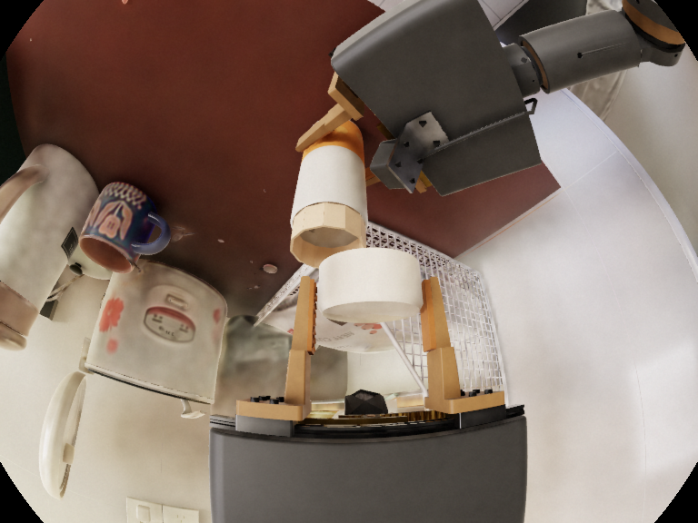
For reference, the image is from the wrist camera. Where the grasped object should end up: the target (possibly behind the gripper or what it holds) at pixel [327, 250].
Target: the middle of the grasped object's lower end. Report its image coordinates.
(369, 269)
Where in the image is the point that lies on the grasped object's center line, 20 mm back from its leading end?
(370, 307)
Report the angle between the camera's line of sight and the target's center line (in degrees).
55°
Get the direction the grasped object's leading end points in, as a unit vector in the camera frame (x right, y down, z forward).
[-0.01, -0.92, 0.40]
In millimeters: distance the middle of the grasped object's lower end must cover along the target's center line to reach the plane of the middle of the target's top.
24.9 mm
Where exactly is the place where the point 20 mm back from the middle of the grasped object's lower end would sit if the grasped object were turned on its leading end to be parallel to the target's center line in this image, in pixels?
(370, 305)
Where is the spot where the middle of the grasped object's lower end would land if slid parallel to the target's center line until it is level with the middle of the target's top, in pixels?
(367, 231)
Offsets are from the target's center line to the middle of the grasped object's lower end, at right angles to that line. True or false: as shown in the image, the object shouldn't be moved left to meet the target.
False
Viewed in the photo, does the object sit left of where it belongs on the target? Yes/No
No
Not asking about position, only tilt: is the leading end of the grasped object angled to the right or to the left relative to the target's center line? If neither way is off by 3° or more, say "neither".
neither
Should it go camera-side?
No.
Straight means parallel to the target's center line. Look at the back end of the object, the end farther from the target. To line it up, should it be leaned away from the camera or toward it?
Toward it
